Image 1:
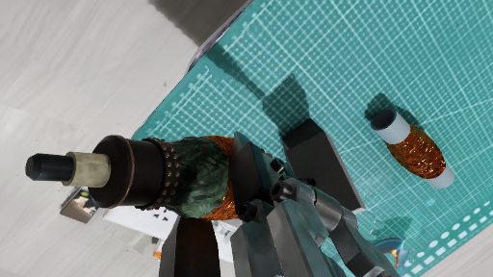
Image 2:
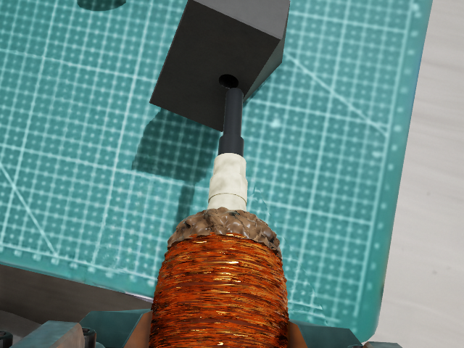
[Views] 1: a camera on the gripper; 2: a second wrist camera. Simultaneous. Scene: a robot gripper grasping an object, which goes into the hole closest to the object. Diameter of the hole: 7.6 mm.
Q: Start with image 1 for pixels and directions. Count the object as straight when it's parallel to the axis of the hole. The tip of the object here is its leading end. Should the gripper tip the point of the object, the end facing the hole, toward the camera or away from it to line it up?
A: Away from it
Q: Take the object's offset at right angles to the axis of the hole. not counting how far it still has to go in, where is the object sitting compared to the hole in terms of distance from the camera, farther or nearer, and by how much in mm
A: farther, 3.6 mm
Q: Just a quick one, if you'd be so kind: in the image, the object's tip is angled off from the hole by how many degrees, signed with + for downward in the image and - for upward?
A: -8°
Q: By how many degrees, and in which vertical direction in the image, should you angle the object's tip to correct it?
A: 8° down
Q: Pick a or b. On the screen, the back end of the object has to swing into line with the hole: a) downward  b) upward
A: b
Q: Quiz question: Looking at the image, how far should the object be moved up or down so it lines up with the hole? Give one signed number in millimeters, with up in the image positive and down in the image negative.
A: +1.6 mm
